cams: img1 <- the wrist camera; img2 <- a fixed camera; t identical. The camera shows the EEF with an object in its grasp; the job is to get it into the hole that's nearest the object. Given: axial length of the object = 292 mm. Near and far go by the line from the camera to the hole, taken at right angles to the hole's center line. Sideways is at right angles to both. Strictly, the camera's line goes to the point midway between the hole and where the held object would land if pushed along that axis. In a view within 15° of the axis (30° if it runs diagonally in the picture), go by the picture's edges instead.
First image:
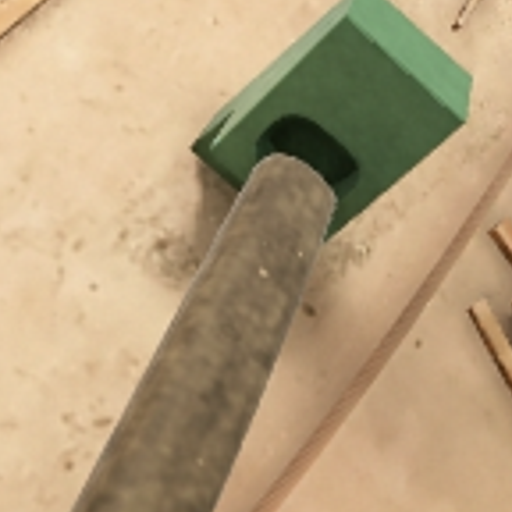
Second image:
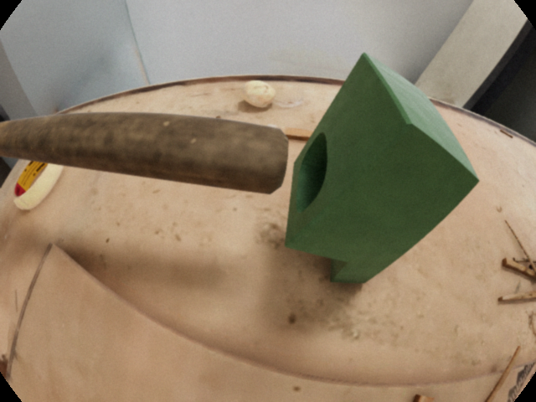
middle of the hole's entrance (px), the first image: (306, 162)
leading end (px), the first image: (297, 180)
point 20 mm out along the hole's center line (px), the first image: (290, 198)
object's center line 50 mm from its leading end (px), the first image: (237, 312)
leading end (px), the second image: (284, 162)
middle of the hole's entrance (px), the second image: (310, 171)
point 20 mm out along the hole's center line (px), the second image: (258, 152)
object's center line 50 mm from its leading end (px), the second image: (152, 144)
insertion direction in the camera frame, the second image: [0.94, 0.30, 0.18]
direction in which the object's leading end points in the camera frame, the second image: [0.99, 0.15, 0.07]
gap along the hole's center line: 10 mm
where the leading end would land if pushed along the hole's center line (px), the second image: (310, 171)
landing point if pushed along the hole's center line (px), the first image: (305, 162)
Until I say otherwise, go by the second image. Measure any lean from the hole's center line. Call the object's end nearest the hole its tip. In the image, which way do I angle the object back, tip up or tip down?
Tip down
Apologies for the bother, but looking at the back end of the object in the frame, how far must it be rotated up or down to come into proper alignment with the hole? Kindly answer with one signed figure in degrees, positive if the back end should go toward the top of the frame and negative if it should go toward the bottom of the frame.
+9.7°
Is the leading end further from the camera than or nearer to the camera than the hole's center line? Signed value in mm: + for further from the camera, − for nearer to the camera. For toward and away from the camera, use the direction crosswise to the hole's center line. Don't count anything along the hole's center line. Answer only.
0
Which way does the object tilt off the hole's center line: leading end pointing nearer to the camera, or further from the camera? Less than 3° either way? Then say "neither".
nearer
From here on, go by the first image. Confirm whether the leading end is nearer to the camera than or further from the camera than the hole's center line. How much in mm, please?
0 mm
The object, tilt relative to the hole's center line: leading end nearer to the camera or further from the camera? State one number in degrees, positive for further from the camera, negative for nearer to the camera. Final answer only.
-10.6
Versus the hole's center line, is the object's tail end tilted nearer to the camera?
no
